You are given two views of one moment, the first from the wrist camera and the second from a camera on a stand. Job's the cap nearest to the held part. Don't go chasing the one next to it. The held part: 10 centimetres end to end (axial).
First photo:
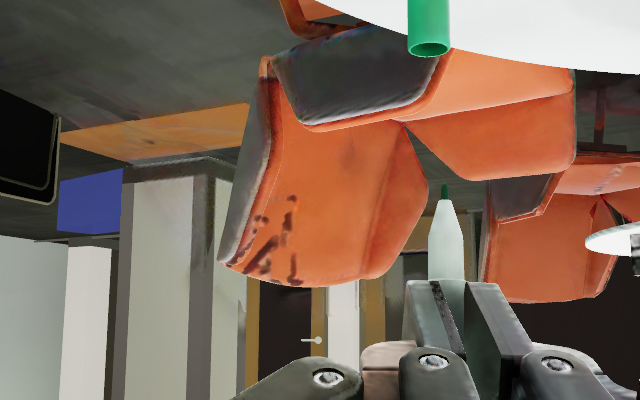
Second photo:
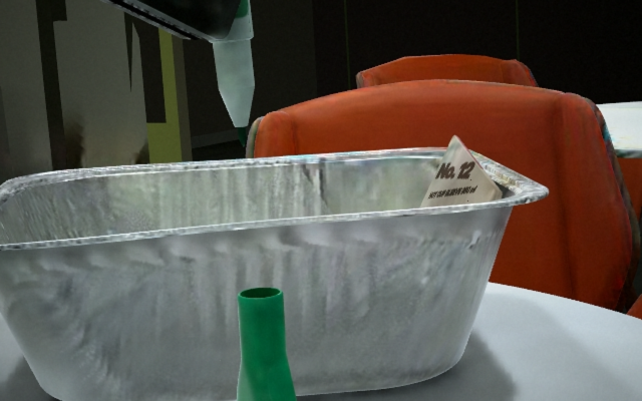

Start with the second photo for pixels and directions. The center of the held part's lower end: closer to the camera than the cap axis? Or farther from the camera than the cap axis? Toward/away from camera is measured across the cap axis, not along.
farther

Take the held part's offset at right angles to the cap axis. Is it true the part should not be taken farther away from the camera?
Yes

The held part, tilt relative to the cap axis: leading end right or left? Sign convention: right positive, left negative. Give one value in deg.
3.0

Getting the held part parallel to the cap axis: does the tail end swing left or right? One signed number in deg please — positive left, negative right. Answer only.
-3.0

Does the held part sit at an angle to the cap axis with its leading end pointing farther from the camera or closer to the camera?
farther

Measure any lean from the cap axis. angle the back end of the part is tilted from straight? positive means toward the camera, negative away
+2.2°

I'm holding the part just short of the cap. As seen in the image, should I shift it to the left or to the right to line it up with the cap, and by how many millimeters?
To the right, 1.6 mm

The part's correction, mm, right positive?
1.6 mm
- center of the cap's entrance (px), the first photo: [429, 49]
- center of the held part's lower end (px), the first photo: [444, 180]
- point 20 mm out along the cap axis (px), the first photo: [430, 126]
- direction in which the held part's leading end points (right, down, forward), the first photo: [0.02, -0.97, 0.24]
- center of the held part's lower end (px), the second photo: [243, 147]
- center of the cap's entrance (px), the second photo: [260, 292]
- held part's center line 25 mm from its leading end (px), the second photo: [231, 38]
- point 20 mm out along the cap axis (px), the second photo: [254, 208]
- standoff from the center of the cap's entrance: 33.9 mm
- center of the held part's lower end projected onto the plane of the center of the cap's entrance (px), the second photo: [252, 290]
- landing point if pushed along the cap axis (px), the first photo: [442, 49]

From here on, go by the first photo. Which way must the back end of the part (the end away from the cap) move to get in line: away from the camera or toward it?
Away from the camera

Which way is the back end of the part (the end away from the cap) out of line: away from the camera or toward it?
Toward it
